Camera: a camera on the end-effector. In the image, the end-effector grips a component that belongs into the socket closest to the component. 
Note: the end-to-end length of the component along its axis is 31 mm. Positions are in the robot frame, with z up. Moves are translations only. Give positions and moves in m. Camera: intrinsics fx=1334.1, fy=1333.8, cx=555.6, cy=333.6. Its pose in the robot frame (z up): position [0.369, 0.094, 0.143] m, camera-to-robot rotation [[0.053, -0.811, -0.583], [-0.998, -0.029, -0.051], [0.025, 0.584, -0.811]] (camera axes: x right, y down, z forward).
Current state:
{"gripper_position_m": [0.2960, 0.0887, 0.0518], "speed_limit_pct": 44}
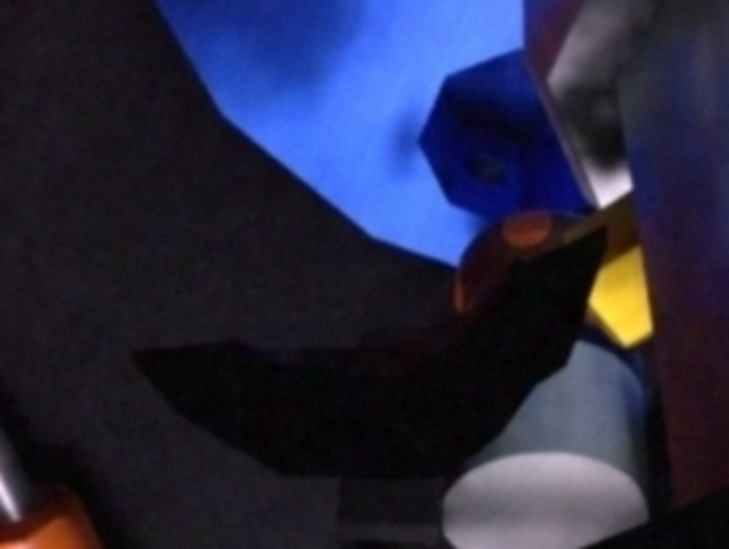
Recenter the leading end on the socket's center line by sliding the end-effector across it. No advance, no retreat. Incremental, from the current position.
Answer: [0.0114, 0.0031, 0.0000]
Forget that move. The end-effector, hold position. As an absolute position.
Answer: [0.2960, 0.0887, 0.0518]
